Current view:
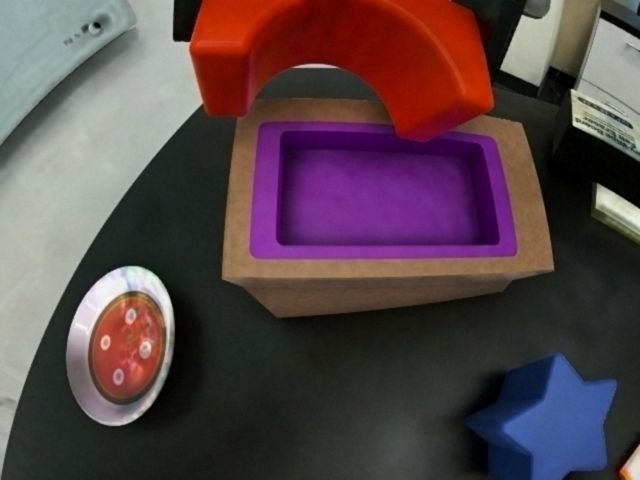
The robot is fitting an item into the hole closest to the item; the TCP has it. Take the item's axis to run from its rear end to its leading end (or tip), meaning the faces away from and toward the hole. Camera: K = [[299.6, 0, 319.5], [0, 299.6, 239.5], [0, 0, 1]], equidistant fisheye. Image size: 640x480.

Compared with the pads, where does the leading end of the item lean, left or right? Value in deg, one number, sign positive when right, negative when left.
1
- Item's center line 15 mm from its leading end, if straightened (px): (330, 37)
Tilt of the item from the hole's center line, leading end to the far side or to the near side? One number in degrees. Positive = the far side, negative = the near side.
10
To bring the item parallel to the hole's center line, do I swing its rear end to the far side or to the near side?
Far side
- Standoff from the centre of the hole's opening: 14.5 mm
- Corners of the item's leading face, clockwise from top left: (222, 26), (419, 61), (425, 144), (205, 117)
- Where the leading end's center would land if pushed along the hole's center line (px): (324, 110)
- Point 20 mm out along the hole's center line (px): (418, 150)
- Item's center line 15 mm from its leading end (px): (343, 48)
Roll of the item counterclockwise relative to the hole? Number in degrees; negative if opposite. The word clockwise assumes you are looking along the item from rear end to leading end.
-1
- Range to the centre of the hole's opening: 8.6 cm
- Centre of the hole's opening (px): (395, 185)
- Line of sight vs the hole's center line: 29°
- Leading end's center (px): (326, 78)
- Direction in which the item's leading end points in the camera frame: [-0.24, -0.01, 0.97]
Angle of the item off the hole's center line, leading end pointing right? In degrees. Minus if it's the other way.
-15
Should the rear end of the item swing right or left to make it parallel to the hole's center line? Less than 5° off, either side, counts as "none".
Left
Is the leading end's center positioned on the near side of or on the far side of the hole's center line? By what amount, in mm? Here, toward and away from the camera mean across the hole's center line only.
Far side, 18.3 mm
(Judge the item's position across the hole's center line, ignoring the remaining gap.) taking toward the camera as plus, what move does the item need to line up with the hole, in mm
+18.3 mm
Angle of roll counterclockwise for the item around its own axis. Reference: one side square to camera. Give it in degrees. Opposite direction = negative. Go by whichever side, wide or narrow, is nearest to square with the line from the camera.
22
